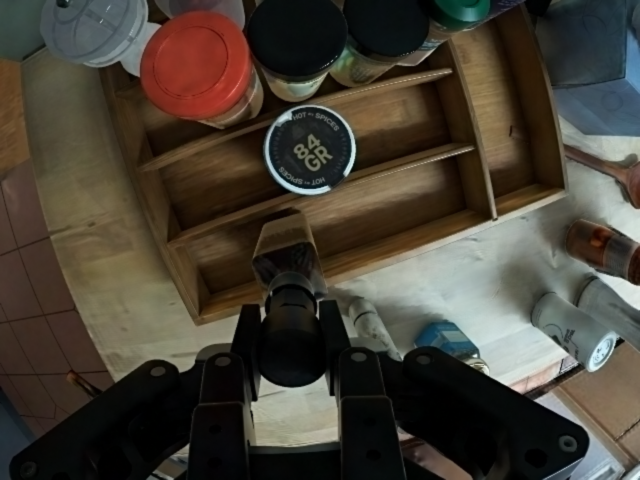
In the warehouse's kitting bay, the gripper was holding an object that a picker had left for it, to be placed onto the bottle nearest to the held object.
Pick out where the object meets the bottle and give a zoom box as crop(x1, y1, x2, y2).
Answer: crop(230, 280, 330, 380)
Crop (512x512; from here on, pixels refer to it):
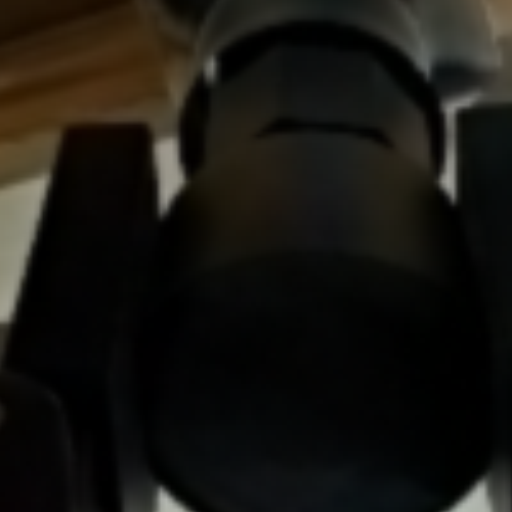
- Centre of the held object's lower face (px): (313, 270)
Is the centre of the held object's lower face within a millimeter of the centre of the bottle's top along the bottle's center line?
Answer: No
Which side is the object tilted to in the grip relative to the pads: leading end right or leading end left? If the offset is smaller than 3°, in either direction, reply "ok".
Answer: ok
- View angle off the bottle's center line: 30°
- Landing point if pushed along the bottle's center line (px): (311, 210)
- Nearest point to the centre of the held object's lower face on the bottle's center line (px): (316, 286)
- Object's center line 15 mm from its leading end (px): (316, 377)
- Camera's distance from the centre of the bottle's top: 14.6 cm
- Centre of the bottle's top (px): (314, 226)
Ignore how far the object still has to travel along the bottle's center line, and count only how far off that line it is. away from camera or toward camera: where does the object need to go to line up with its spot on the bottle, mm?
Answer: away from camera, 1.6 mm
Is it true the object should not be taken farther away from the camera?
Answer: No
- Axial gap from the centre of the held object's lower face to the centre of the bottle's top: 9.7 mm
